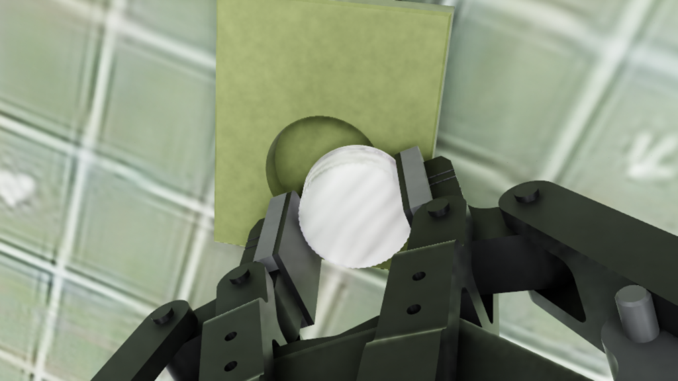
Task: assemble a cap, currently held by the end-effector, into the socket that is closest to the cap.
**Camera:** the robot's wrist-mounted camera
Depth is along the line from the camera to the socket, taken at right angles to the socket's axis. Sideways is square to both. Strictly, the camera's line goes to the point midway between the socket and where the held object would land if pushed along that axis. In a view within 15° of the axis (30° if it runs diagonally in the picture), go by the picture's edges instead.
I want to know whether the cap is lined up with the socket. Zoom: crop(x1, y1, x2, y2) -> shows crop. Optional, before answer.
crop(180, 71, 490, 381)
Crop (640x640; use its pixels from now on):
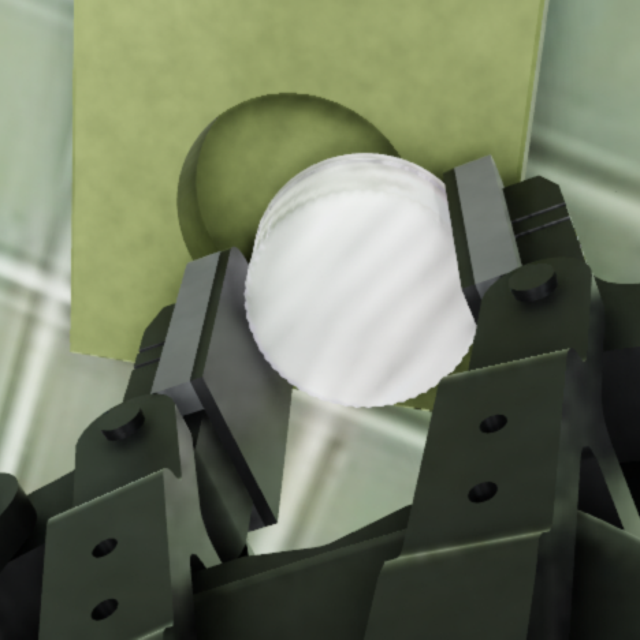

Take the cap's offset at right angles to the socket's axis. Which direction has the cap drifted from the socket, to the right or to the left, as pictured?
It has drifted to the right.

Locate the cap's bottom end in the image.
(365, 258)

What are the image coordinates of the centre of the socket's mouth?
(295, 213)

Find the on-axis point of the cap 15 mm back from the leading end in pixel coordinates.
(362, 302)

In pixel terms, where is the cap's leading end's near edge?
(420, 166)

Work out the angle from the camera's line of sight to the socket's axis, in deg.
23 degrees

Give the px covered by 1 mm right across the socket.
7.0

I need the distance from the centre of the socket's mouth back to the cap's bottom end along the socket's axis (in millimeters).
2.7 mm

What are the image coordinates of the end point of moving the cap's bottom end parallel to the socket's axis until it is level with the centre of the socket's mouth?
(369, 251)

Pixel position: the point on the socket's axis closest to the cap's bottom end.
(291, 219)
